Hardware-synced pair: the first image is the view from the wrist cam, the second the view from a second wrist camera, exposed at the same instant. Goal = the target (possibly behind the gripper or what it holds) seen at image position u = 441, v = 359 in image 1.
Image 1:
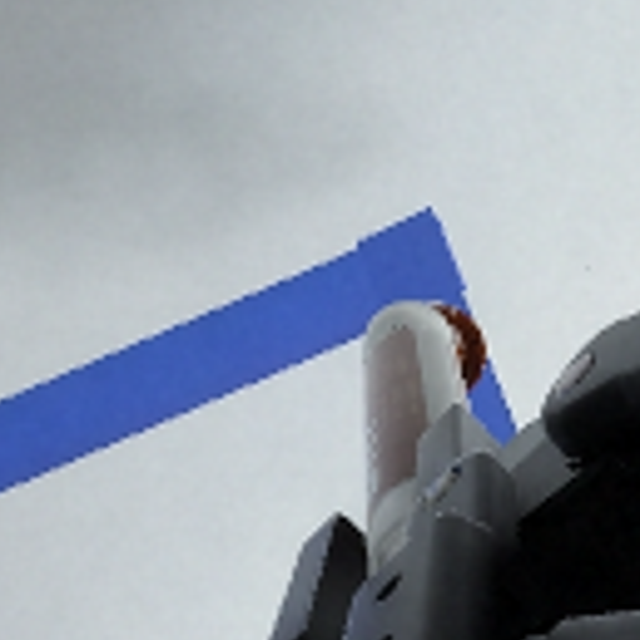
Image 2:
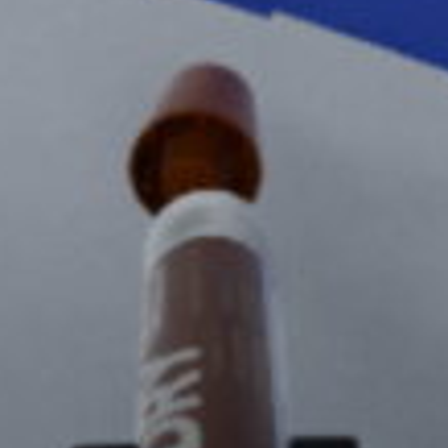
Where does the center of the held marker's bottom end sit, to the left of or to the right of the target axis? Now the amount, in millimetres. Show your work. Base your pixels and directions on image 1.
Leading end at (407, 345), target at (441, 359)
Gap along the axis ≈ 4.5 mm
Pushed straight on, it lands at (407, 341)
Its miss has a component of 34.5 px to the left
Scale that way ≈ 5.01 px/mm
Offset = 34.5 / 5.01 = 6.9 mm
So: left, 6.9 mm
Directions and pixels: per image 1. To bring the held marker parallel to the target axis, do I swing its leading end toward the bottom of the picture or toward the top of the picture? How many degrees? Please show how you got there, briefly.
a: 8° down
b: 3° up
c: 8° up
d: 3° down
Leading end at (407, 345)
30 mm back along its center line: (415, 400)
If it were straight, that would be at (414, 375)
The difference has a component of 24.8 px toward the bottom of the picture
At about 6.04 px/mm, that's 24.8 / 6.04 = 4.1 mm
Its tail end leans asin(4.1 / 30) = 8° that way, so its leading end points toward the top of the picture
So: a
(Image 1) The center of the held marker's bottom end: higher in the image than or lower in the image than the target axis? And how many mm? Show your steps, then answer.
Leading end at (407, 345), target at (441, 359)
Gap along the axis ≈ 4.5 mm
Pushed straight on, it lands at (407, 341)
Its miss has a component of 17.9 px toward the top of the picture
Scale that way ≈ 5.19 px/mm
Offset = 17.9 / 5.19 = 3.4 mm
So: higher, 3.4 mm
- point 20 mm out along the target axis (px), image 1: (448, 379)
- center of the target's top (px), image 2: (191, 188)
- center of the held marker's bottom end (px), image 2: (209, 249)
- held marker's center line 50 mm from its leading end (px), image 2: (213, 412)
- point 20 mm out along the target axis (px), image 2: (178, 255)
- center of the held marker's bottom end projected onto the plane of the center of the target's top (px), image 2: (212, 234)
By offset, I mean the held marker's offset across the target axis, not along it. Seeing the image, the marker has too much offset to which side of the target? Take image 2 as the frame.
The right
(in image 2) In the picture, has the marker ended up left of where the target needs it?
No
